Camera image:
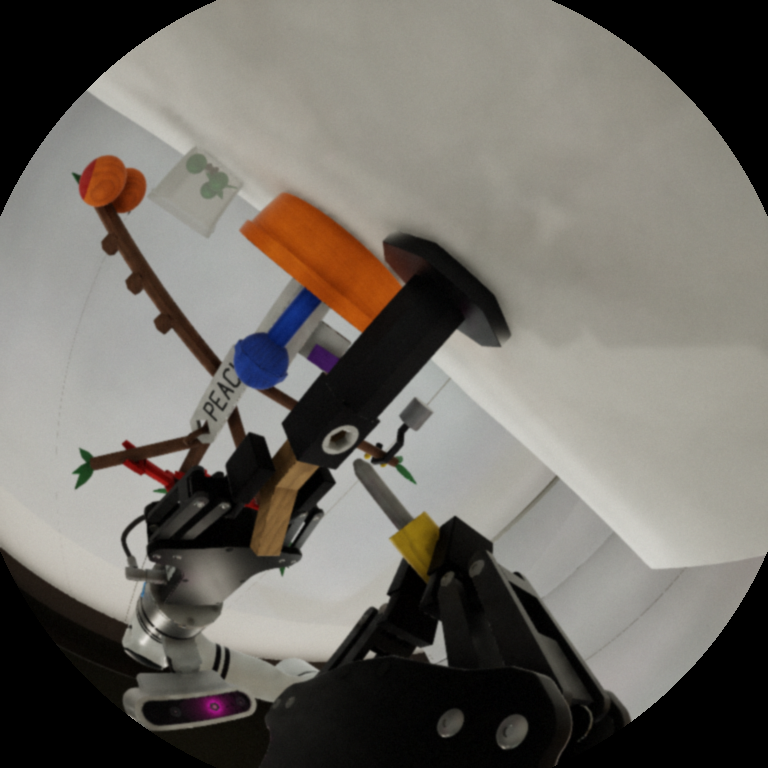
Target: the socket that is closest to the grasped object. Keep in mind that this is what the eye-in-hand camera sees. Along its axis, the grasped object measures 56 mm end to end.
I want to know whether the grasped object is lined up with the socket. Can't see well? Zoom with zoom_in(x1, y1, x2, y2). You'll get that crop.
zoom_in(290, 410, 430, 550)
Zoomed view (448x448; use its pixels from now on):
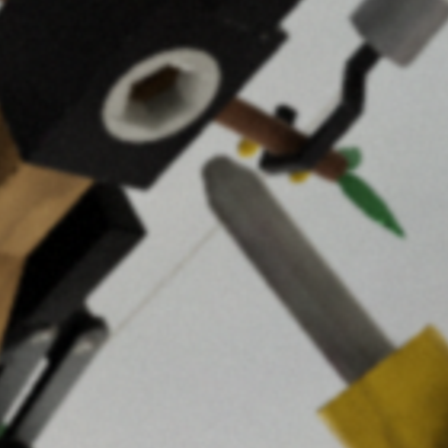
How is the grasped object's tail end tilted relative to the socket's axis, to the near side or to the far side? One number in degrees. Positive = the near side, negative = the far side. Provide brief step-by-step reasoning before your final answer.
If it were straight, the grasped object would be seen about 58° from end-on
It's seen about 74° from end-on
Its tail end leans 74 - 58 = 16° to the far side, so its leading end points to the near side
Final answer: -16
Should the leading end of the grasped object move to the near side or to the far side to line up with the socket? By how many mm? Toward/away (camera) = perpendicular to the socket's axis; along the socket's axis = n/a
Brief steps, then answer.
Leading end at [211, 161], socket at [162, 97]
Gap along the axis ≈ 7.6 mm
Pushed straight in, it lands at [180, 113]
Its miss has a component of 23.2 px to the far side
Scale that way ≈ 5.28 px/mm
Offset = 23.2 / 5.28 = 4.4 mm
Final answer: 4.4 mm to the near side
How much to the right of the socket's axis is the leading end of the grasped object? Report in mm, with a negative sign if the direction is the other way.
0.8
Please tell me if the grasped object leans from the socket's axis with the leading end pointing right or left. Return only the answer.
left
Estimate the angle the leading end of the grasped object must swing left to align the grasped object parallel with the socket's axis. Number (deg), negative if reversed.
-4
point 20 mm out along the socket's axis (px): [249, 236]
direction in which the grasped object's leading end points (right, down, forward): [-0.61, -0.68, 0.42]
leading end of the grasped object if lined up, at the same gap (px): [192, 146]
